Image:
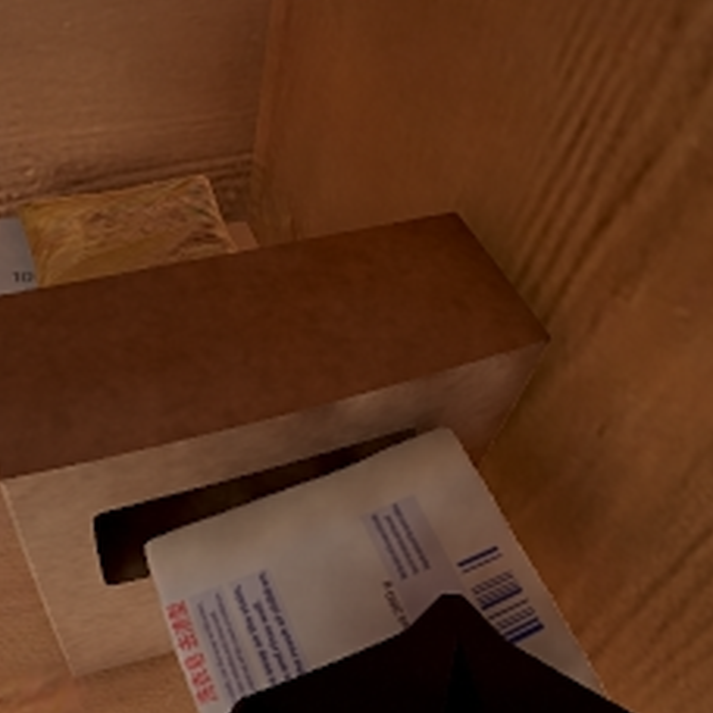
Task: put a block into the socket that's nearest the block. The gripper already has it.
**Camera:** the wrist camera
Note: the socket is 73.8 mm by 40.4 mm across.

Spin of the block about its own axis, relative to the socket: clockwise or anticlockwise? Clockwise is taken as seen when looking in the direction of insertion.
anticlockwise

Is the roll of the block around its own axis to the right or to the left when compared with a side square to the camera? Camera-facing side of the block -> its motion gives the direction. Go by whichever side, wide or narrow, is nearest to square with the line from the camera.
right

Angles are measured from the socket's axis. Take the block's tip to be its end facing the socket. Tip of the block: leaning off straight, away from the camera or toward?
Away

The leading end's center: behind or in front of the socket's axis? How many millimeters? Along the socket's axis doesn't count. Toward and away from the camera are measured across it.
5 mm behind

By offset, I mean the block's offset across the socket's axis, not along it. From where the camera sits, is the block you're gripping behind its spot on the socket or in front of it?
Behind

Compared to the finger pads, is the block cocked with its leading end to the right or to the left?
left
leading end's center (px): (303, 514)
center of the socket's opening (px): (257, 513)
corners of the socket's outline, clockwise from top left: (90, 513), (421, 423), (381, 508), (104, 588)
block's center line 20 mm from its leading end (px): (337, 588)
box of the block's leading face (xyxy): [139, 417, 443, 593]
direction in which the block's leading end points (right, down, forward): [-0.37, -0.64, 0.68]
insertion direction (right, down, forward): [-0.38, -0.66, 0.65]
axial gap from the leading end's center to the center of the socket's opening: 3 mm
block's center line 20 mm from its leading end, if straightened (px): (338, 589)
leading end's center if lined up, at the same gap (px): (261, 524)
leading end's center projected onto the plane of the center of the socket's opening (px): (298, 504)
